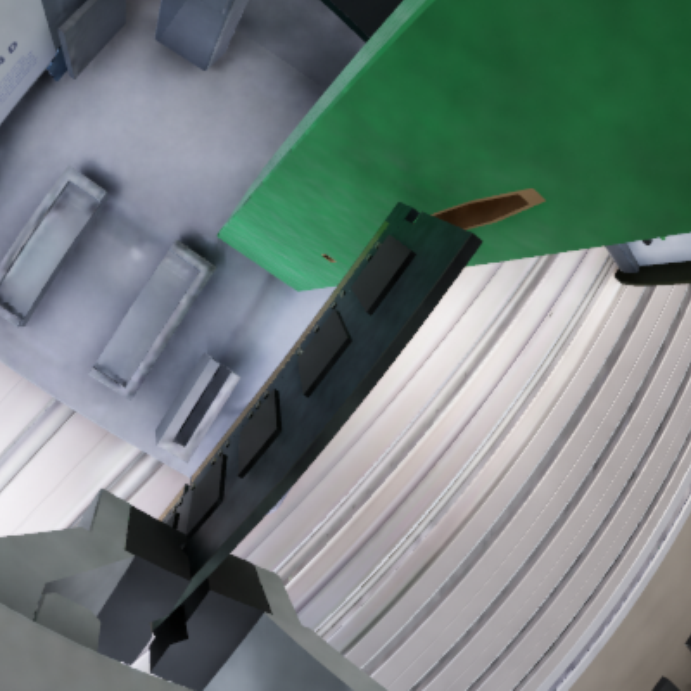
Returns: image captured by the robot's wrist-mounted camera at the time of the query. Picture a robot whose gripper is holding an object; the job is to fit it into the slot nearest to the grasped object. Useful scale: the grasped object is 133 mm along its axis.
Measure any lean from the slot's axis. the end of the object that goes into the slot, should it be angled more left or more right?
left

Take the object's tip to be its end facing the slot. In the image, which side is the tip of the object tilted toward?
Right

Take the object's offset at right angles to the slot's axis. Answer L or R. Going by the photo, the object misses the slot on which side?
L

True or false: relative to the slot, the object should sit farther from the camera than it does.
True

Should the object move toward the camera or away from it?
away

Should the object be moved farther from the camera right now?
Yes

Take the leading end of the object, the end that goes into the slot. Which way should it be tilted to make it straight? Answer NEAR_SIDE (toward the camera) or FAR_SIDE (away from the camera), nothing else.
FAR_SIDE

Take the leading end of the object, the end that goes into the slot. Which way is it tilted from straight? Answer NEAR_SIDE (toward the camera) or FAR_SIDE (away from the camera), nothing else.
NEAR_SIDE

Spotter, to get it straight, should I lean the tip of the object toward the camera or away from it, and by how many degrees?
Away from the camera, 20°
